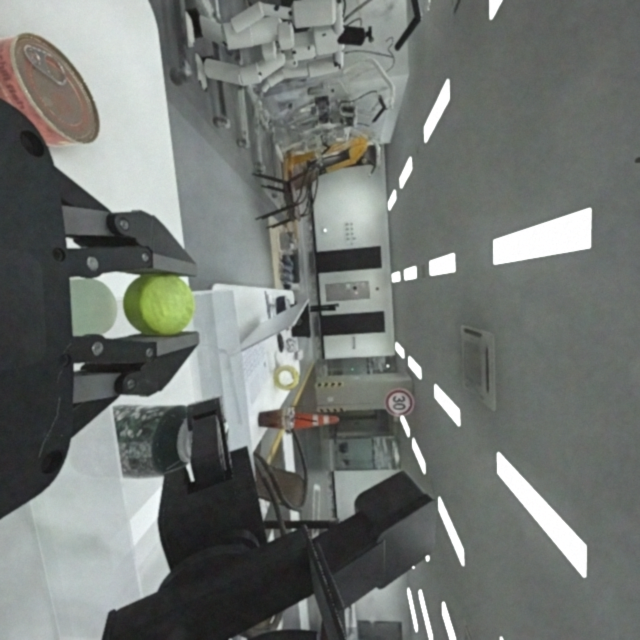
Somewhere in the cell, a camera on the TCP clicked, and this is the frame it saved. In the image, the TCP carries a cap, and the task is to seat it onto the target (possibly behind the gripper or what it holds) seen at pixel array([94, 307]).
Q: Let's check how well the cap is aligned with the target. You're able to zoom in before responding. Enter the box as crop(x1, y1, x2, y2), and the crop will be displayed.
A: crop(0, 220, 190, 410)
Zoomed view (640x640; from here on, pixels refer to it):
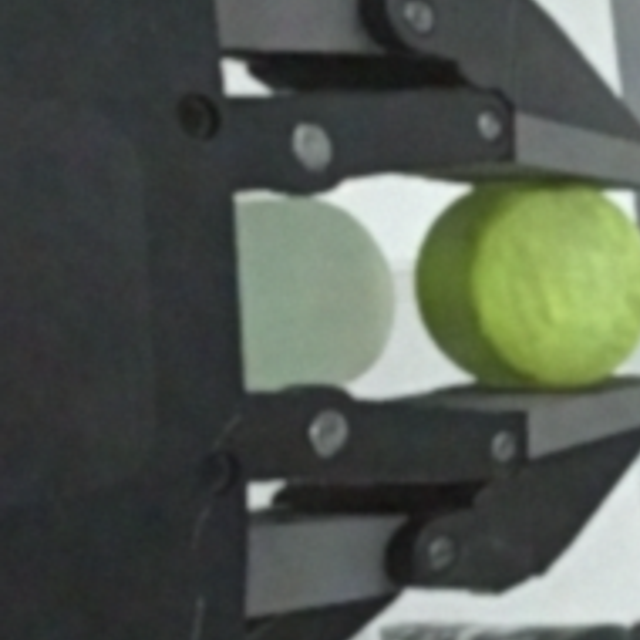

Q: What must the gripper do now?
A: Swing the cap's tail end 2° up in the image and 22° away from the camera, pivoting on its leading end. Move the cap 1.1 mm up in the image and 15.5 mm toward the camera. Then push it straight on.

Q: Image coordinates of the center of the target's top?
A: [318, 293]

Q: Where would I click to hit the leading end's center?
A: [523, 285]

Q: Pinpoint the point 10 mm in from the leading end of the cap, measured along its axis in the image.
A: [566, 284]

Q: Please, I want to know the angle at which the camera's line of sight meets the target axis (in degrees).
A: 47

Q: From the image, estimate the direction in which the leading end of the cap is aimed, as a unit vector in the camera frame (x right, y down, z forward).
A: [-0.89, -0.01, 0.45]

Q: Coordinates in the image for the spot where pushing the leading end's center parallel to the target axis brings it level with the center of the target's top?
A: [408, 294]

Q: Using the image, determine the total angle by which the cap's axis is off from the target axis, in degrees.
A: 22
